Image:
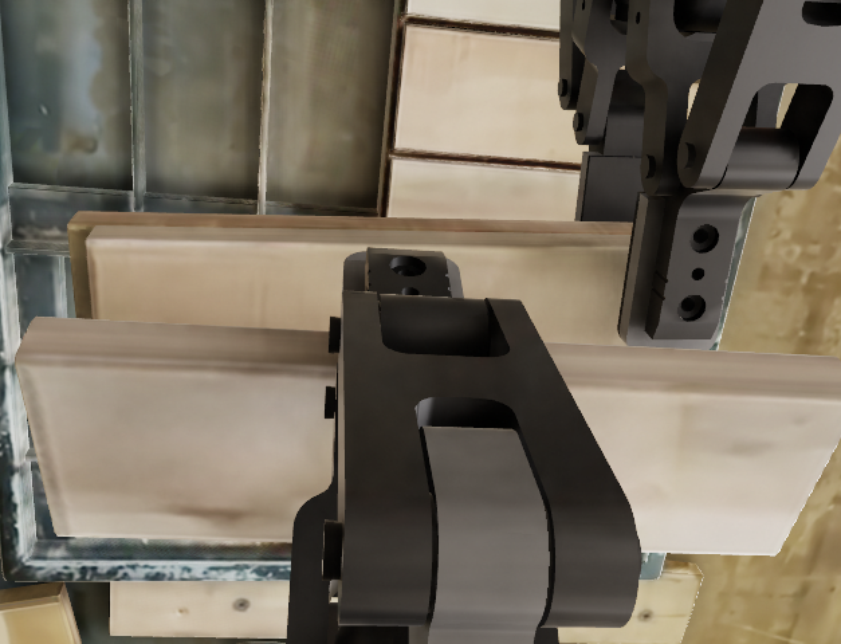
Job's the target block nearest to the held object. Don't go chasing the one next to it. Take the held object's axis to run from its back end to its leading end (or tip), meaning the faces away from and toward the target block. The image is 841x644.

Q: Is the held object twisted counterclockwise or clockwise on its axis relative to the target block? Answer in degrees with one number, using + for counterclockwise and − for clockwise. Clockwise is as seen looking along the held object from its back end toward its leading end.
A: -1
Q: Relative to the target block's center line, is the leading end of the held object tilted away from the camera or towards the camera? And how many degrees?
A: 14° towards
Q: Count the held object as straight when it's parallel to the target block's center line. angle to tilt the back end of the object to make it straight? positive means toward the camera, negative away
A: +14°
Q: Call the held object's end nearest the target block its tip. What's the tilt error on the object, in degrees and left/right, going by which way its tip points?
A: 8° right
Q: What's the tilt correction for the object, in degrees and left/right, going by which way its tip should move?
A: 8° left
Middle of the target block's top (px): (404, 335)
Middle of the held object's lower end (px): (439, 425)
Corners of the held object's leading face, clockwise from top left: (33, 313), (837, 353), (757, 513), (71, 491)
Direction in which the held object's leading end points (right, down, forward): [-0.04, -0.62, 0.78]
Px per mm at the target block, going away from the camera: 3.7
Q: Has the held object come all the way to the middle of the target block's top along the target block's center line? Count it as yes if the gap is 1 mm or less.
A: No
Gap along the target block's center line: 45 mm
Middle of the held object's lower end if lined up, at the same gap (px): (429, 426)
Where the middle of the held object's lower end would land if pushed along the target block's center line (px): (412, 334)
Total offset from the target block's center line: 2 mm
